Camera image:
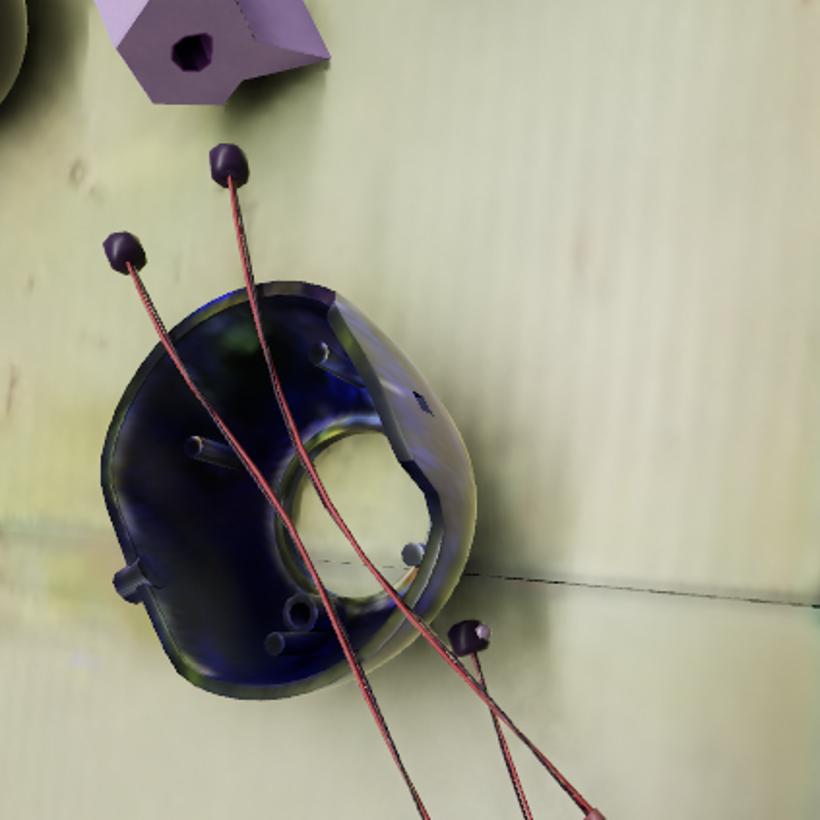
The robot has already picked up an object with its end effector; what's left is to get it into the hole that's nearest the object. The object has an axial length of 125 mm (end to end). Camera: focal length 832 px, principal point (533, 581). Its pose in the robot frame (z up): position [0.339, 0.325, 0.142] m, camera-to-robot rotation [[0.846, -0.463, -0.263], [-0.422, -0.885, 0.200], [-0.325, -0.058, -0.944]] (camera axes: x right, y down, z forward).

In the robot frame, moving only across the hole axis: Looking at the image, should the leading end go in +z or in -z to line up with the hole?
+z
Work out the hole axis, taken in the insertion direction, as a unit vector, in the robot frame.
[0.00, 1.00, 0.00]
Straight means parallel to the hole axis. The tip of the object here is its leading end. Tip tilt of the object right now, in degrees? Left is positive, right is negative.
-6°
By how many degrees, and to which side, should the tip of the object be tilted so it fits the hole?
6° to the left
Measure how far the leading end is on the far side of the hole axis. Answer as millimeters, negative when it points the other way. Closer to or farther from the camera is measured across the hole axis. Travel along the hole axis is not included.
5
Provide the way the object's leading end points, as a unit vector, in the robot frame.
[0.09, 1.00, -0.03]
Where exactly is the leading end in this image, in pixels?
(465, 622)
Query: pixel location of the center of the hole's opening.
(192, 52)
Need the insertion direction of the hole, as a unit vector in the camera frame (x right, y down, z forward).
[-0.42, -0.88, 0.20]
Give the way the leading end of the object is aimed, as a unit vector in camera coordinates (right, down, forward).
[-0.33, -0.92, 0.20]
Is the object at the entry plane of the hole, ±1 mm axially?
no
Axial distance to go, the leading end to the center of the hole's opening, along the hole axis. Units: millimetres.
121 mm
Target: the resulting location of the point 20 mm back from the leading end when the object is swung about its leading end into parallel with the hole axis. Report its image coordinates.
(515, 734)
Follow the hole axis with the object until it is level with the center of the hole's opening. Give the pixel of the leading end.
(213, 67)
